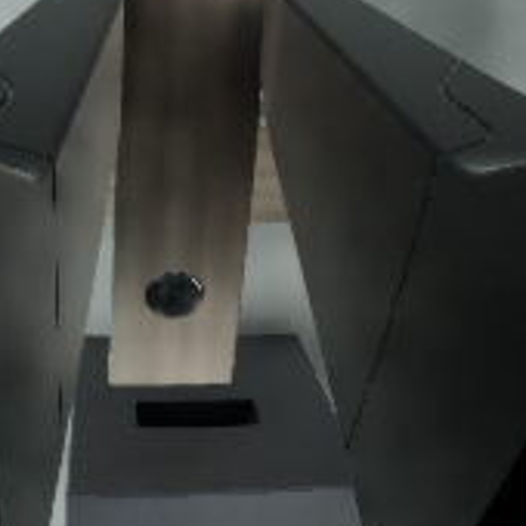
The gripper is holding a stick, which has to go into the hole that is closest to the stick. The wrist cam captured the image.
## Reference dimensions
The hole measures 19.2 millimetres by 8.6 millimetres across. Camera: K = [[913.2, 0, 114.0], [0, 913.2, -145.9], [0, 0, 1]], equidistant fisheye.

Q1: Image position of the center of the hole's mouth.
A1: (197, 414)

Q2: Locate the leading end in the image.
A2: (169, 371)

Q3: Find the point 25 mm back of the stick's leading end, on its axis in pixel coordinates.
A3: (178, 235)

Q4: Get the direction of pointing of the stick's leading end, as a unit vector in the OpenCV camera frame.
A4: [-0.02, 0.99, 0.17]

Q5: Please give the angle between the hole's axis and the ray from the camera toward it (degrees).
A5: 58 degrees

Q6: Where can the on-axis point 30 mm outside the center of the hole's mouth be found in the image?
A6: (207, 247)

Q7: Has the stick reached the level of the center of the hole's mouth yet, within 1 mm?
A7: no

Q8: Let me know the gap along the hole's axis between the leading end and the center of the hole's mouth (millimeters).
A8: 12.7 mm

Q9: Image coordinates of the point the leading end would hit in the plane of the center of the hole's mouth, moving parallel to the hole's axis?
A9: (165, 440)

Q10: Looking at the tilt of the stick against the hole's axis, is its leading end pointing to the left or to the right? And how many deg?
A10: left, 1 degree

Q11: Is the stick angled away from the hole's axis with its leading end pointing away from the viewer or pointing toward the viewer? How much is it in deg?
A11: away, 13 degrees

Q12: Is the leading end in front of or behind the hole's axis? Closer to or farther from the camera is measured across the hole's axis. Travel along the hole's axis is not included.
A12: in front

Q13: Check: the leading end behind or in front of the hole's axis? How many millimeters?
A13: in front, 8.5 mm
